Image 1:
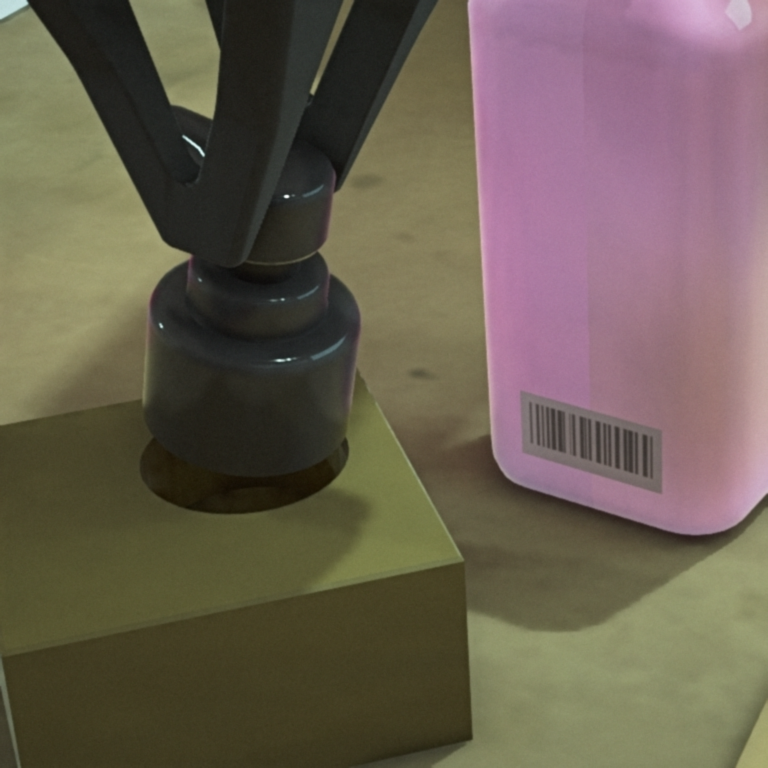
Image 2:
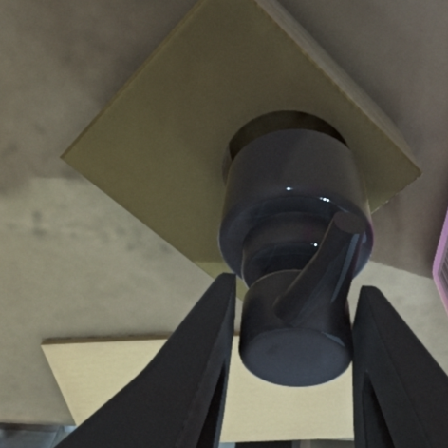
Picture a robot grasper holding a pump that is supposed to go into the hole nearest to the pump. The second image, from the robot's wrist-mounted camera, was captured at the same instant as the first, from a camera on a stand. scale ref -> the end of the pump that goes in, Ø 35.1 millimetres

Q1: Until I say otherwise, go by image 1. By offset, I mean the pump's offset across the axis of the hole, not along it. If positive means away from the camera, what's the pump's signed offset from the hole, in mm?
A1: +1.6 mm

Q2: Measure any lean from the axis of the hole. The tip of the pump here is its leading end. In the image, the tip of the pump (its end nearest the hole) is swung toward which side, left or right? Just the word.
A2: left

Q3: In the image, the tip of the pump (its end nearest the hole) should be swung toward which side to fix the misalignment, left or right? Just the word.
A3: right

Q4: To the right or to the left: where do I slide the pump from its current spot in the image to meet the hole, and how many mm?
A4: To the left, 1.1 mm

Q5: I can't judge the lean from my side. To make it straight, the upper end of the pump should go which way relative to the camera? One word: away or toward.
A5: away

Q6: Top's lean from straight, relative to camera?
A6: 7° toward the camera.

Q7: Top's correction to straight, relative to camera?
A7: 7° away from the camera.
